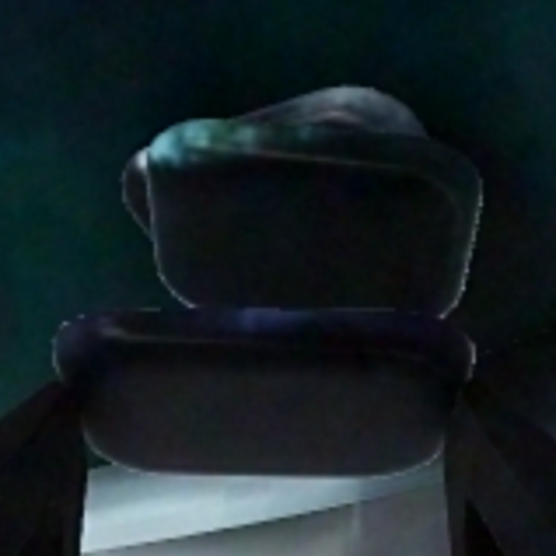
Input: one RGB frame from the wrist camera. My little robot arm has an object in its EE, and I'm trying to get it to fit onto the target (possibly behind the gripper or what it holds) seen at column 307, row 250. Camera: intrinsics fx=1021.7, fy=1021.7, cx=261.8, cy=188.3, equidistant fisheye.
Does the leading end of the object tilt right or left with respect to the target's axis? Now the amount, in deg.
left, 7°
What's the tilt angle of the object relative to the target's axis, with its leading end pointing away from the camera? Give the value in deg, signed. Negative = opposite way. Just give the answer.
-7
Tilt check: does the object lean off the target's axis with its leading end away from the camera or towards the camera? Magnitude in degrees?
towards, 7°
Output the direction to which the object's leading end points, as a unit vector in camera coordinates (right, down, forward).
[0.03, -0.78, 0.62]
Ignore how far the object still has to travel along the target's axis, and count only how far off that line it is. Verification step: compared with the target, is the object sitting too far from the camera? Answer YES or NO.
NO
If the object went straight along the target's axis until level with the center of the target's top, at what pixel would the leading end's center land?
[291, 217]
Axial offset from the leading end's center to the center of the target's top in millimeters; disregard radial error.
29 mm
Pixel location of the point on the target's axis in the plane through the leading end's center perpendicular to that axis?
[283, 426]
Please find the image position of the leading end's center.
[263, 395]
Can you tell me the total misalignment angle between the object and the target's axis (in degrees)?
10°
